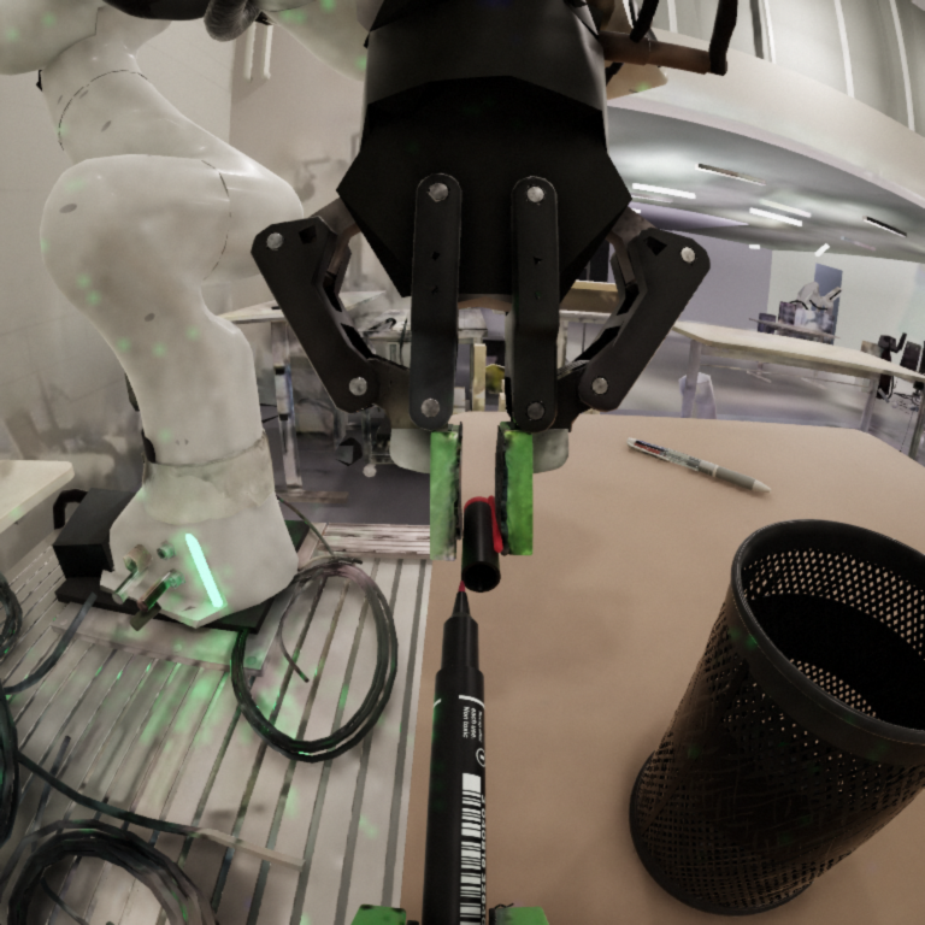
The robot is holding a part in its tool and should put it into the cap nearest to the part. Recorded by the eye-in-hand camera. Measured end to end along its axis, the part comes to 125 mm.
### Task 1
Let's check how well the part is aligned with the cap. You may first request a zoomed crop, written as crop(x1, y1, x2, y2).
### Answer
crop(390, 550, 520, 680)
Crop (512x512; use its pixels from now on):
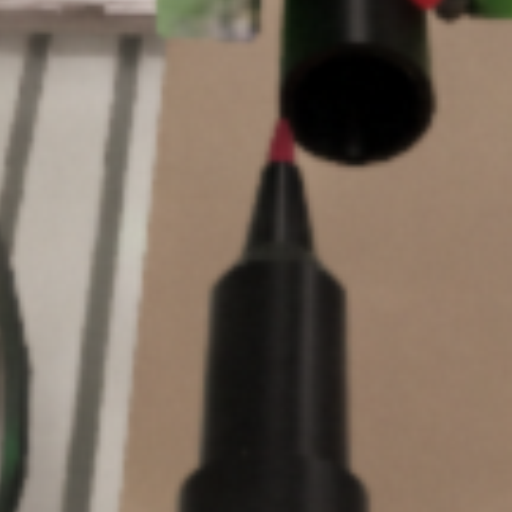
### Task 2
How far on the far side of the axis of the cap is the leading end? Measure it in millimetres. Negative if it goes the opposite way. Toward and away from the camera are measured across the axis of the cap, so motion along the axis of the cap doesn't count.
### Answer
-0.5
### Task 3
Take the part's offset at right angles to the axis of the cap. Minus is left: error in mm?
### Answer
-5.0 mm
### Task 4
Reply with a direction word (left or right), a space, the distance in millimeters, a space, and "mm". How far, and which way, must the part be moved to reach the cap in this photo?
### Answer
right 5.0 mm
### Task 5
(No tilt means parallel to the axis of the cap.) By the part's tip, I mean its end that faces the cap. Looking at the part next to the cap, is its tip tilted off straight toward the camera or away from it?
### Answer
Its tip is tilted off toward the camera.
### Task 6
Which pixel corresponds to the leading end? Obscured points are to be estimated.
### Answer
(282, 120)
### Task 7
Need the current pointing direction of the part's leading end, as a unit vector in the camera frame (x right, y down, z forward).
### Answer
[0.01, -0.52, 0.86]
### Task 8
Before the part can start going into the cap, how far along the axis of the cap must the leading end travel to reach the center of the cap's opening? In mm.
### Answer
2.2 mm
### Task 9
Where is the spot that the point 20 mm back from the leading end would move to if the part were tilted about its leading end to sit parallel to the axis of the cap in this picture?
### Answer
(276, 325)
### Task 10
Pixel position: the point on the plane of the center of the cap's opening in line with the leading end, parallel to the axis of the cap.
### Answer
(283, 100)
